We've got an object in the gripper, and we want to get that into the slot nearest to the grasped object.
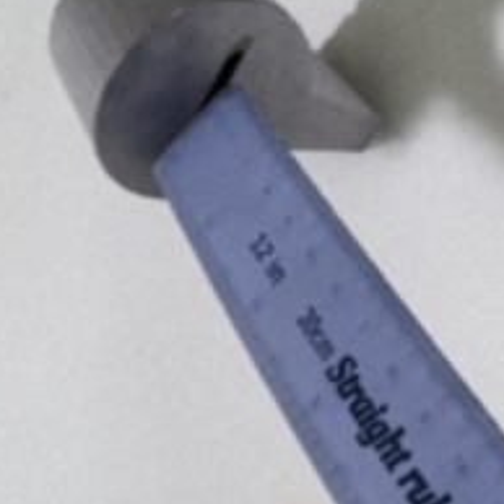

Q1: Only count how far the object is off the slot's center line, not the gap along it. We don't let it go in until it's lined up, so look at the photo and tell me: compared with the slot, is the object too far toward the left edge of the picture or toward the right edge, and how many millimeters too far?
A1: Toward the left edge, 6 mm
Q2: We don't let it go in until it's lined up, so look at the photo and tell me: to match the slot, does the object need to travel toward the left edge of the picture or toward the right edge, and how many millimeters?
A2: Toward the right edge, 6 mm
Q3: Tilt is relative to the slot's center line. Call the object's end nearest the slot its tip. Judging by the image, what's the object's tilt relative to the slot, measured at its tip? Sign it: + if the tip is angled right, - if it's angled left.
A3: 2°
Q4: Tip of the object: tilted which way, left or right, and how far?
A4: 2° to the right
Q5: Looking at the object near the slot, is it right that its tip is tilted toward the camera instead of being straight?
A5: No
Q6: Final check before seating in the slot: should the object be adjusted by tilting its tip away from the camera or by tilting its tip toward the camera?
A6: It should be adjusted by tilting its tip 5° toward the camera.
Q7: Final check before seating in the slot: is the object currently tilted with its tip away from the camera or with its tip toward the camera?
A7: It is tilted with its tip 5° away from the camera.
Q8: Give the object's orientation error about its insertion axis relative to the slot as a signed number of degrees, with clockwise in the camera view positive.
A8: 20°
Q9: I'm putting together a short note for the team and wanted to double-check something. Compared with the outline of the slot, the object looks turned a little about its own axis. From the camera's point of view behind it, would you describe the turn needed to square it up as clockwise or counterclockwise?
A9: Counterclockwise
